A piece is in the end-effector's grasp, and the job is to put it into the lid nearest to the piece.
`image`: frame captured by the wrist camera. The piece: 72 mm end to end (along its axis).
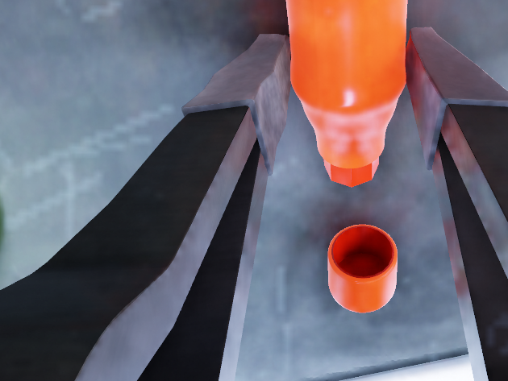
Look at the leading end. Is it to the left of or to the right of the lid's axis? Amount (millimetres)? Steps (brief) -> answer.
Leading end at [351, 164], lid at [362, 250]
Gap along the axis ≈ 23.9 mm
Pushed straight in, it lands at [351, 230]
Its miss has a component of 11.8 px left
Scale that way ≈ 3.34 px/mm
Offset = 11.8 / 3.34 = 3.5 mm
=> 3.5 mm left
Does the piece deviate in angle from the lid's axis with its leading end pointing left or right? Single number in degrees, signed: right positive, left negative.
1
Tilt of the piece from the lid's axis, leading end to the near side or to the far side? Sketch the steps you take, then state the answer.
If it were straight, the piece would be seen about 53° from end-on
It's seen about 41° from end-on
Its rear end leans 53 - 41 = 12° to the near side, so its leading end points to the far side
=> Far side
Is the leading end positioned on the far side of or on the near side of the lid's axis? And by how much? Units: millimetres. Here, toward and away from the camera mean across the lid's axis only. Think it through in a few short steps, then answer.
Leading end at [351, 164], lid at [362, 250]
Gap along the axis ≈ 23.9 mm
Pushed straight in, it lands at [351, 230]
Its miss has a component of 19.4 px to the far side
Scale that way ≈ 2.7 px/mm
Offset = 19.4 / 2.7 = 7.2 mm
=> 7.2 mm to the far side
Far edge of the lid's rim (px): [362, 226]
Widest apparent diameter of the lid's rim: 59 px
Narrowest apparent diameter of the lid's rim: 49 px
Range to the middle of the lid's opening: 14.0 cm
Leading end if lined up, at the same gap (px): [363, 181]
